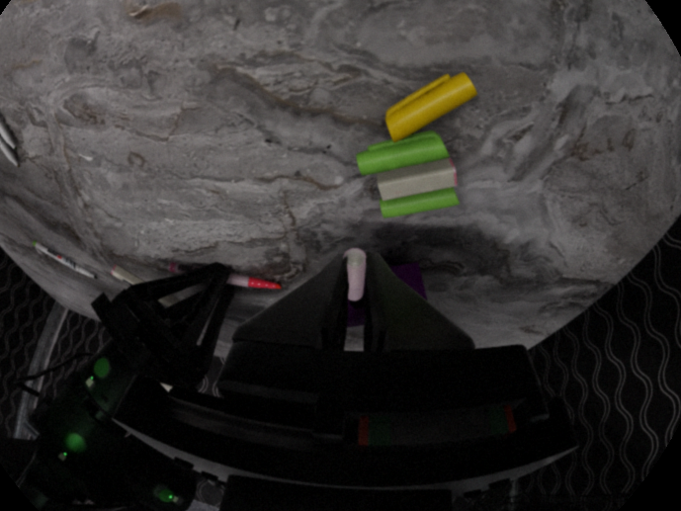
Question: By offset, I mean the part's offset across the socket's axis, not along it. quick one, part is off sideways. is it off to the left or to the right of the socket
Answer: to the left

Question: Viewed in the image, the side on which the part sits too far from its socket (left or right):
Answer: Left

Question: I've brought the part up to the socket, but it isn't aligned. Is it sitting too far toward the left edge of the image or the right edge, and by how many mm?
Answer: The left edge, 2.4 mm

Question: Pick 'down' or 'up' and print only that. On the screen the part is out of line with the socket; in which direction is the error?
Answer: up

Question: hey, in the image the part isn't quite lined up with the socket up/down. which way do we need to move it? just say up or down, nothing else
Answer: down

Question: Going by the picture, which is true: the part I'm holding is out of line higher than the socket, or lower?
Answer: higher

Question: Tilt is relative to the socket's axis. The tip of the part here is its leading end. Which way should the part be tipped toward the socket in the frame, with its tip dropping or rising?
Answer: rising
